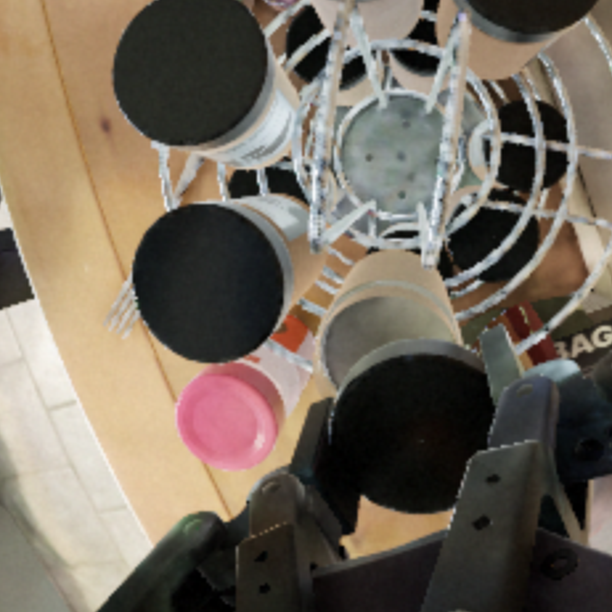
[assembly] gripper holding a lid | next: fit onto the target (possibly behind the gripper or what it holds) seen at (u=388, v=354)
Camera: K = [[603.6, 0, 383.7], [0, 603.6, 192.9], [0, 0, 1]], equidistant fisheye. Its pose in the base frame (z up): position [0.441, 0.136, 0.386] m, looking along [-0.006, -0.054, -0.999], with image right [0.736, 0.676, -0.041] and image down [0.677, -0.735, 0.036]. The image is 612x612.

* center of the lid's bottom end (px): x=421, y=418
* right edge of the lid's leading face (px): x=508, y=419
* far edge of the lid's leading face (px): x=418, y=490
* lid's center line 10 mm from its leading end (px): x=421, y=436
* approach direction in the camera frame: [0.04, -0.04, 1.00]
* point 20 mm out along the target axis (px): x=385, y=377
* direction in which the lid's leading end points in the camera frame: [0.06, -0.08, 0.99]
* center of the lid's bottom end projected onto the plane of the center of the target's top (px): x=420, y=388
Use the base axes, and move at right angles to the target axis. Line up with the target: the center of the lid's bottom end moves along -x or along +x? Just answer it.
-x
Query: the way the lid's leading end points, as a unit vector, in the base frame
[-0.02, 0.05, -1.00]
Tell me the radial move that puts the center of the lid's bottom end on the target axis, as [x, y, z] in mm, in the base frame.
[-14.0, 1.5, 0.0]
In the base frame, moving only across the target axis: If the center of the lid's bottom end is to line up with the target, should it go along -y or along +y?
+y
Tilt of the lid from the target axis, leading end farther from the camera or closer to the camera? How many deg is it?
closer, 3°
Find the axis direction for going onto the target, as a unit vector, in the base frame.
[0.00, 0.00, -1.00]
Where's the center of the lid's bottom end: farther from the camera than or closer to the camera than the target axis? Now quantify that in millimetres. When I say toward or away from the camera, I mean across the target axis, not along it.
farther, 10 mm
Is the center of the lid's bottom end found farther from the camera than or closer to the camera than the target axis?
farther
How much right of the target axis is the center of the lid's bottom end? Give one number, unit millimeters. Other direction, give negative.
9
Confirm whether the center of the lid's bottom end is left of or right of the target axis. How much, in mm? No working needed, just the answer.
right, 9 mm
